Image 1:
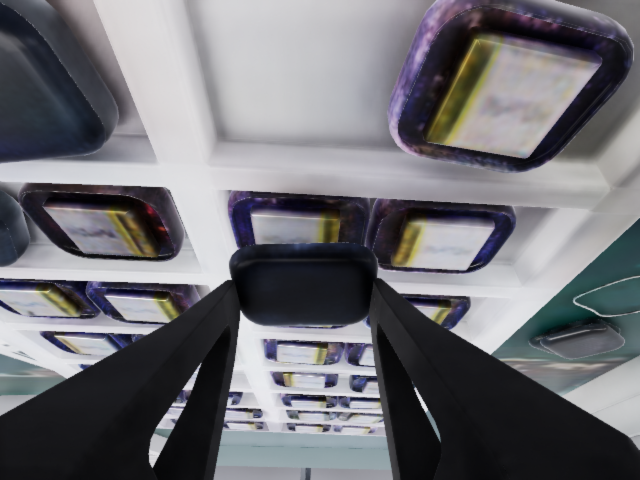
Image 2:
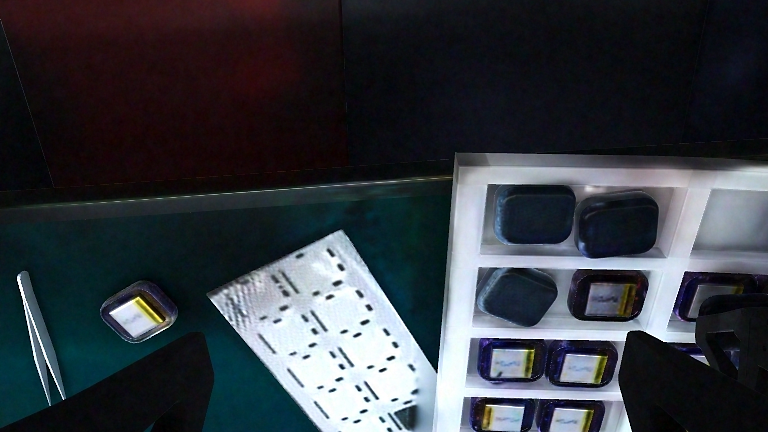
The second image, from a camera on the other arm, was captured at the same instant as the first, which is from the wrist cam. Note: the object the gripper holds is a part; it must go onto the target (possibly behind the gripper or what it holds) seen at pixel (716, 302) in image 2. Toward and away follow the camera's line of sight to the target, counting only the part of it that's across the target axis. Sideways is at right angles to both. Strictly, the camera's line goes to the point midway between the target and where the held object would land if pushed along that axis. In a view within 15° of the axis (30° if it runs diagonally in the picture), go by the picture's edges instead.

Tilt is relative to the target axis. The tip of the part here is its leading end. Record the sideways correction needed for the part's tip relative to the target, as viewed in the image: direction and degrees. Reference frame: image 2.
Right, 8°

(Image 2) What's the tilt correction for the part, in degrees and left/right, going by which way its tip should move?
8° right

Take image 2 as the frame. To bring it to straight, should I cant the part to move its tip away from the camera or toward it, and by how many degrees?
Tip toward the camera, 6°

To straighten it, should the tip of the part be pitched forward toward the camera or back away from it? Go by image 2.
The tip should be pitched forward toward the camera.

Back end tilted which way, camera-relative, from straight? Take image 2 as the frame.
Toward the camera.

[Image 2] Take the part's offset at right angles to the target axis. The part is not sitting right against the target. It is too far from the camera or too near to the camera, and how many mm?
Too far from the camera, by 5.0 mm.

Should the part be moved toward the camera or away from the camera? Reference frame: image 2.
toward the camera

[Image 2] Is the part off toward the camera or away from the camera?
away from the camera

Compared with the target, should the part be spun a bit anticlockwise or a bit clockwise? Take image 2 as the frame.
clockwise
